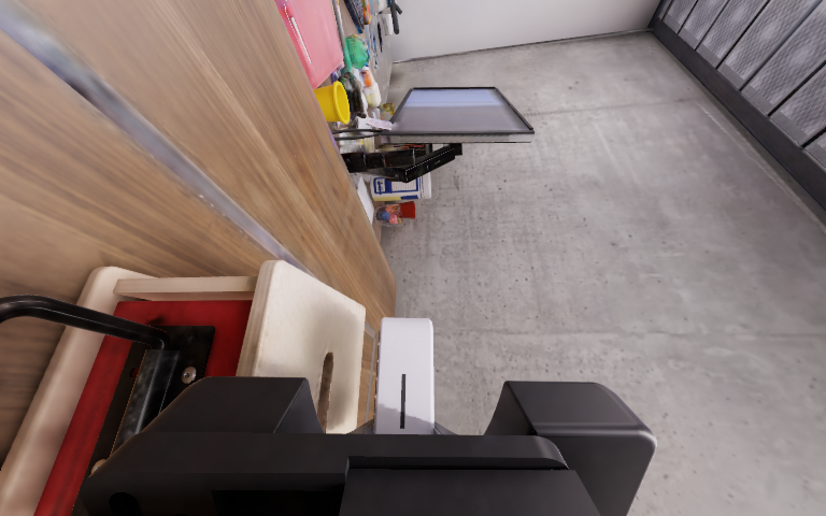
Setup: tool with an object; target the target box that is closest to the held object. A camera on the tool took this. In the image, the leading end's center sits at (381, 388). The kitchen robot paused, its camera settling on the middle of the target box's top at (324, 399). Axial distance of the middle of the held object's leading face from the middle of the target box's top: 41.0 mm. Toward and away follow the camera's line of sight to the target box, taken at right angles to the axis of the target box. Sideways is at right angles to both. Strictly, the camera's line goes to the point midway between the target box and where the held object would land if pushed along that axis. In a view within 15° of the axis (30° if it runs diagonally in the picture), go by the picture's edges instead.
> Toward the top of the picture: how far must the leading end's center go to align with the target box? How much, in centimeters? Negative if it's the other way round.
-0.8

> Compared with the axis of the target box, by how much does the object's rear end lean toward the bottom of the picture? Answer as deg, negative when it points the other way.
-1

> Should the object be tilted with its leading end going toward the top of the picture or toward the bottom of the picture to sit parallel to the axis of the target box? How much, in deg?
up, 1 degree

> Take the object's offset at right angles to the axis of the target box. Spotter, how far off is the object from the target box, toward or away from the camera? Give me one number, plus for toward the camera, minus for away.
+11 mm

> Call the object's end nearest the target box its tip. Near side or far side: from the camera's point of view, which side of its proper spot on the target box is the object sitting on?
Near side

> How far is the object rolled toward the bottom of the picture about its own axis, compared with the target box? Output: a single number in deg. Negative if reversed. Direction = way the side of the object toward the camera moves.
-1

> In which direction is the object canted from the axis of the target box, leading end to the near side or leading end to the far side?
near side

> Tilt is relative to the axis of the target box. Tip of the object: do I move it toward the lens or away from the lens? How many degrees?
Away from the lens, 10°

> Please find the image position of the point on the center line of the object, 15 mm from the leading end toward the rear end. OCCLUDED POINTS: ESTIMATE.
(405, 388)

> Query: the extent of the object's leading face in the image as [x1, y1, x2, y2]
[366, 314, 388, 507]

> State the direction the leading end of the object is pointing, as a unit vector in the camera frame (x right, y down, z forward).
[-1.00, -0.03, -0.03]

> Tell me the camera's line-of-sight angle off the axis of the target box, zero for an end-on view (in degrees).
66 degrees

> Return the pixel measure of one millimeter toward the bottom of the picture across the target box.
1.7

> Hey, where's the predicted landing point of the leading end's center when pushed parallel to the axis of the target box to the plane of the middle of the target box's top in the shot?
(319, 386)

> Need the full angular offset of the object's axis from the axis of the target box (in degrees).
10 degrees
